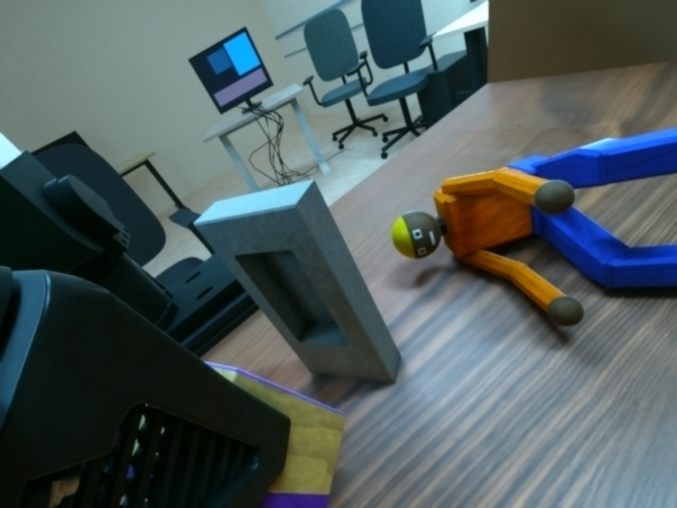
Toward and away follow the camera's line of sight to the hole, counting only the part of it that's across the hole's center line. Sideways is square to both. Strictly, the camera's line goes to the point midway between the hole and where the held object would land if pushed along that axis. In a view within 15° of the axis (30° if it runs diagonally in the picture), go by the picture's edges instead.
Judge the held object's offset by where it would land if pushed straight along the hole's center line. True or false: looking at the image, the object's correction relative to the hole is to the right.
False
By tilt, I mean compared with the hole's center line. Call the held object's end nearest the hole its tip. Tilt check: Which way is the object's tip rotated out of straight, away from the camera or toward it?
The tip is rotated 13° toward the camera.
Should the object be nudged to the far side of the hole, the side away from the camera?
Yes
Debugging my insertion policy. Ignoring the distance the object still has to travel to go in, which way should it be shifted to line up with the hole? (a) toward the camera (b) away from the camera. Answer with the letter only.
b
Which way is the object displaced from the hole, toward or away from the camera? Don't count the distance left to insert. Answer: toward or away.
toward
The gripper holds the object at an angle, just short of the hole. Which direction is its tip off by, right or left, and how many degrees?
Left, 9 degrees
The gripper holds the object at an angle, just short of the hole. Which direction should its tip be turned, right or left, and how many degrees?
Right, 9 degrees
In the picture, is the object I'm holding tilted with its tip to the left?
Yes
